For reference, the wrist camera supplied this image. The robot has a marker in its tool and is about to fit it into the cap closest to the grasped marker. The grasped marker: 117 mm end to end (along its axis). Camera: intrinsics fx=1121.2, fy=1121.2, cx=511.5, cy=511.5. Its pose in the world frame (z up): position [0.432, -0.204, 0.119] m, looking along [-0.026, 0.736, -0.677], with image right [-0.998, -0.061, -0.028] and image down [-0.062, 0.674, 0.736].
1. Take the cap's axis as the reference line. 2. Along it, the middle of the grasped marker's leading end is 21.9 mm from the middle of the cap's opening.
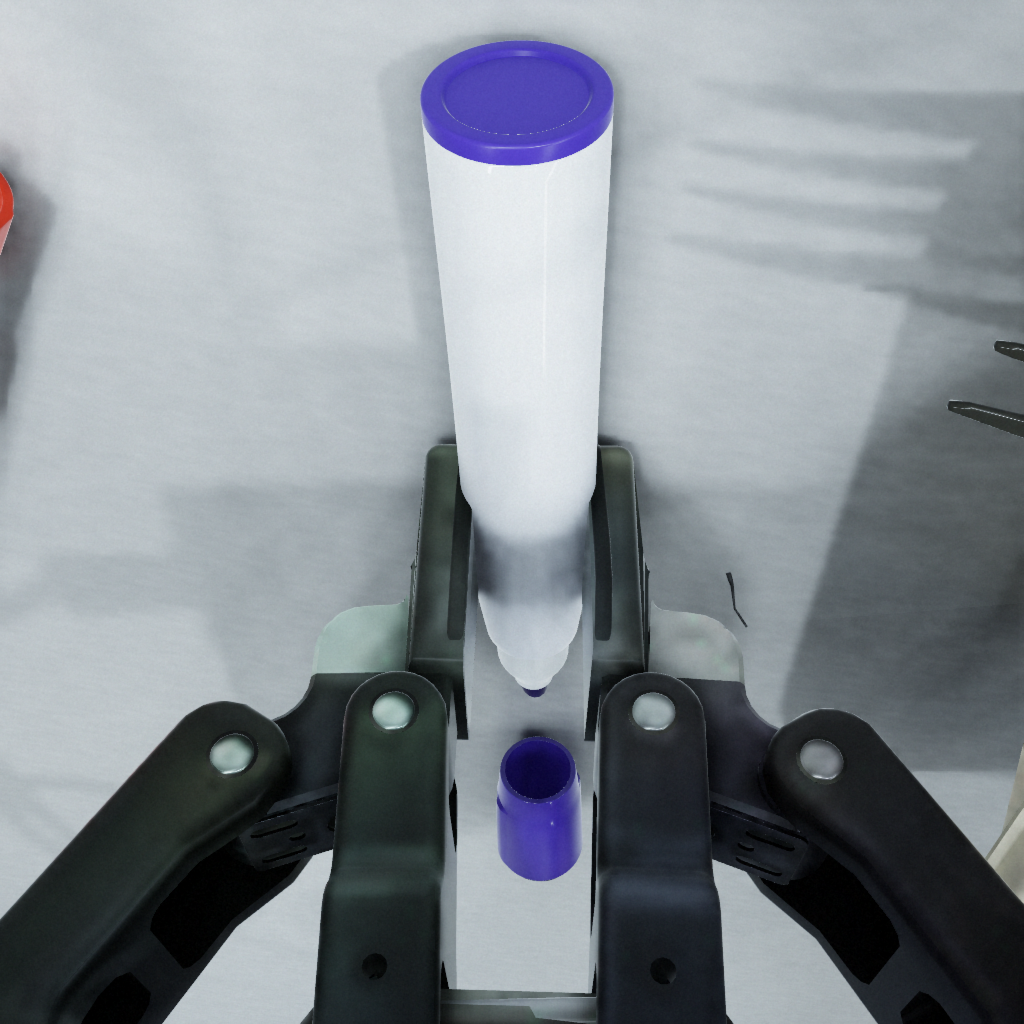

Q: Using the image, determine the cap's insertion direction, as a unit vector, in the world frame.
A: [-0.09, 1.00, 0.00]

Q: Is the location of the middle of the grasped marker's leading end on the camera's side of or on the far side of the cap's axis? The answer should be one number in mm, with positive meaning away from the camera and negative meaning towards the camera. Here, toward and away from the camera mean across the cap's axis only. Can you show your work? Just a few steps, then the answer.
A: Leading end at (536, 691), cap at (537, 769)
Gap along the axis ≈ 21.9 mm
Pushed straight in, it lands at (538, 754)
Its miss has a component of 14.7 px away from the camera
Scale that way ≈ 4.63 px/mm
Offset = 14.7 / 4.63 = 3.2 mm
So: 3.2

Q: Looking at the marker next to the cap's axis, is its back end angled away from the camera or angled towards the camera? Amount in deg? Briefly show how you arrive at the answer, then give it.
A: Leading end at (536, 691)
50 mm back along its center line: (531, 519)
If it were straight, that would be at (530, 499)
The difference has a component of 19.1 px towards the camera
At about 5.09 px/mm, that's 19.1 / 5.09 = 3.8 mm
Its back end leans asin(3.8 / 50) = 4° that way, so its leading end points away from the camera
So: 4° towards

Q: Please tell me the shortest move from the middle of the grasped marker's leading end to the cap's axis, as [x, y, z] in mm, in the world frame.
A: [0.1, 0.0, 3.2]

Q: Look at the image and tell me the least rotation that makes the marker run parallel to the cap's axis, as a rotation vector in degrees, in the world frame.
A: [4, 0, 0]

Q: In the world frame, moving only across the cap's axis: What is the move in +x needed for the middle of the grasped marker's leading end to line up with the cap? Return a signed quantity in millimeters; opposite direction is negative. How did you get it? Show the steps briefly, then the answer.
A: Move right ≈ -0.2 mm, along [-0.99, -0.09, -0.04]
Move away from the camera ≈ -3.2 mm, along [0.04, 0.00, -1.00]
x: -0.2 × -0.99 + -3.2 × 0.04 = 0.1 mm
So: 0.1

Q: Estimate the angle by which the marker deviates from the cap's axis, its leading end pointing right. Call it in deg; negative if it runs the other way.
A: 0

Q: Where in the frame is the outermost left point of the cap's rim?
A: (505, 770)

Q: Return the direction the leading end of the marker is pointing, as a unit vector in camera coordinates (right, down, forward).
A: [0.03, 0.62, 0.79]

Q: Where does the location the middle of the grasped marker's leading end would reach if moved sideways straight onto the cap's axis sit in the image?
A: (535, 706)
